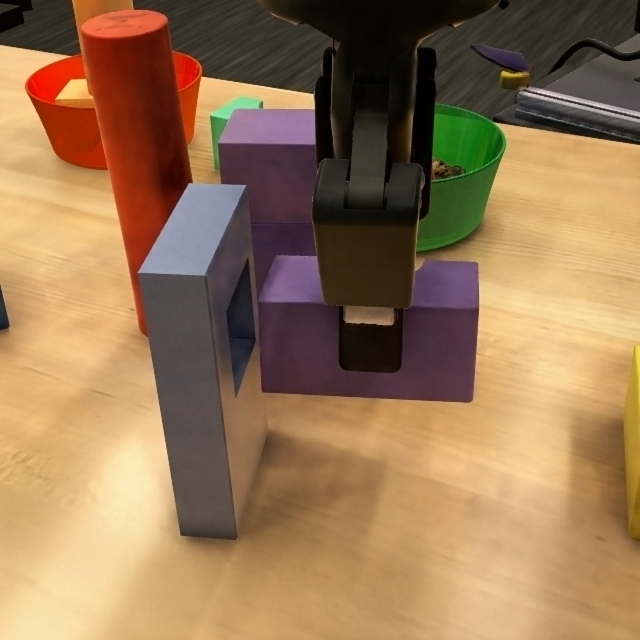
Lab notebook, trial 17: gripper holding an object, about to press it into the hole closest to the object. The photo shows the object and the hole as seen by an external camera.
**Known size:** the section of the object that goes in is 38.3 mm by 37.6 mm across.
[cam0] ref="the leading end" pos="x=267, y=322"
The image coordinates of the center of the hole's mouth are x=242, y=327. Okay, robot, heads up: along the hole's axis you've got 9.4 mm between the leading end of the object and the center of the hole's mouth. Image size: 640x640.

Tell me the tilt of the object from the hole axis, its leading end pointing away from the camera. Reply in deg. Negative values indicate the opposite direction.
-1
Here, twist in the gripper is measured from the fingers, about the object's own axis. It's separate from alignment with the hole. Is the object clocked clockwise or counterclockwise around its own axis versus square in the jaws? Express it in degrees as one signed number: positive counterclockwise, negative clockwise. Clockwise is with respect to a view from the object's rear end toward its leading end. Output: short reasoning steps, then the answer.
Across its leading end, its midline runs from x=265, y=276 to x=269, y=366
Square in the fingers, that would run from x=264, y=278 to x=270, y=364
So it's rolled about 5° clockwise
So: -5
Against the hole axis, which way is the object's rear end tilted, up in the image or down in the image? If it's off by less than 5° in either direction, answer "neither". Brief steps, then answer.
Leading end at x=267, y=322
50 mm back along its center line: x=402, y=328
If it were straight, that would be at x=402, y=329
The difference has a component of 0.7 px up in the image
At about 2.75 px/mm, that's 0.7 / 2.75 = 0.3 mm
Its rear end leans asin(0.3 / 50) = 0° that way
So: neither
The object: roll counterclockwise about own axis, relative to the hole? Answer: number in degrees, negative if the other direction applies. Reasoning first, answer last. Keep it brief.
Across its leading end, its midline runs from x=265, y=276 to x=269, y=366
Matched to the hole, that would run from x=264, y=278 to x=270, y=364
So it's rolled about 5° clockwise
So: -5
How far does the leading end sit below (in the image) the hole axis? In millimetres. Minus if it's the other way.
-2.1
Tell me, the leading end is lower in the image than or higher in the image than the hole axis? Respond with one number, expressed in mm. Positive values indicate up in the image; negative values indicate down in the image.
2.1
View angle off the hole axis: 78°
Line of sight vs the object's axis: 80°
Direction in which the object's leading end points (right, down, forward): [-0.99, -0.04, 0.12]
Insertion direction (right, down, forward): [-0.99, -0.05, 0.14]
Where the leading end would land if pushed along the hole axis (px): x=242, y=321
